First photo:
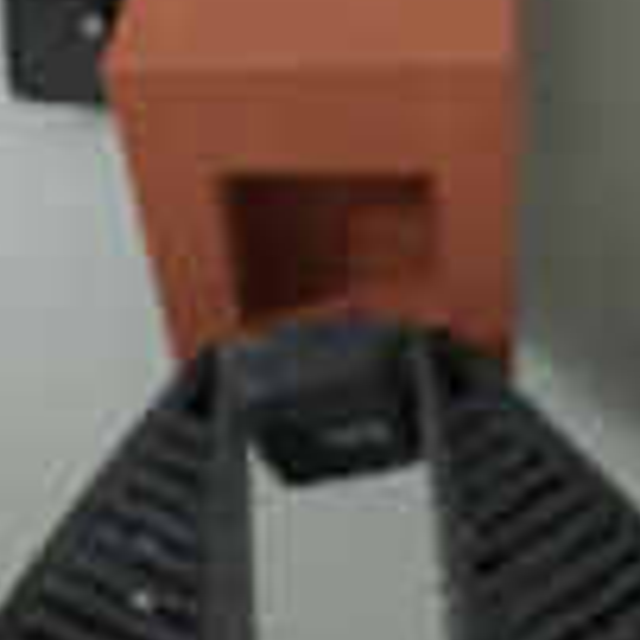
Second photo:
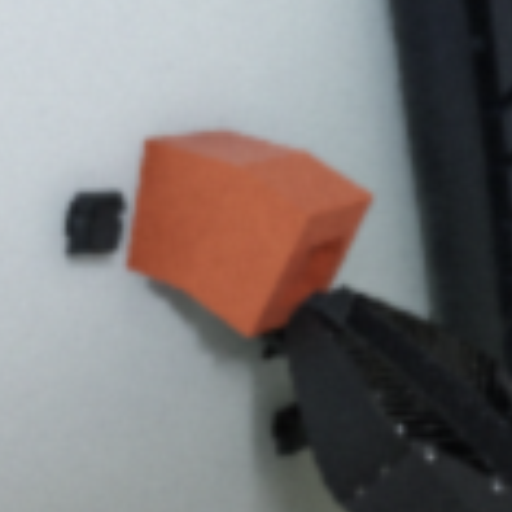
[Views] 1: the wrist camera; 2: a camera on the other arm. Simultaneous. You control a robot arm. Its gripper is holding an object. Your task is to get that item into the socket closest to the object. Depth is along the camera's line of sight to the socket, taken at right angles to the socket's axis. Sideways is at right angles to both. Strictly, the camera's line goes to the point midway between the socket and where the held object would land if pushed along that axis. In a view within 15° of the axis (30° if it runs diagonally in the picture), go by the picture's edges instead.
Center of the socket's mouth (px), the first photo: (330, 254)
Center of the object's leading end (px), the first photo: (328, 353)
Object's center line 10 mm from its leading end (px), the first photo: (333, 433)
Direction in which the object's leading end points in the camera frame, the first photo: [-0.05, -0.64, 0.77]
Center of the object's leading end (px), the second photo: (303, 308)
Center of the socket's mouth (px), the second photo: (311, 271)
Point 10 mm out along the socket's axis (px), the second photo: (339, 290)
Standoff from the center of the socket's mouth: 3.1 mm
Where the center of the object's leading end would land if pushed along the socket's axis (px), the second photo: (295, 302)
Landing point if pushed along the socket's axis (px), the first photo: (331, 329)
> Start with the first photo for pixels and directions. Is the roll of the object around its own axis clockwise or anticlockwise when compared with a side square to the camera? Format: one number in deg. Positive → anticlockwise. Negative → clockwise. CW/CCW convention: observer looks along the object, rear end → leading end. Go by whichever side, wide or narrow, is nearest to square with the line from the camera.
11
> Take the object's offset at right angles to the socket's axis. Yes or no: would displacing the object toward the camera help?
Yes
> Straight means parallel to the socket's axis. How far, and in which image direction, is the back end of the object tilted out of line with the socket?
8° to the right
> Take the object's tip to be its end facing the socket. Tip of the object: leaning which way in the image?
Left
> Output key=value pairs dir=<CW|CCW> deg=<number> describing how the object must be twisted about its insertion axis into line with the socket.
dir=CW deg=8
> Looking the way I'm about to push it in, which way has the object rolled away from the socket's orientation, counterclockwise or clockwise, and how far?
Counterclockwise, 8°.
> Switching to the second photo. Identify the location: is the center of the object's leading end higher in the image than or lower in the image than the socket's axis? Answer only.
Lower
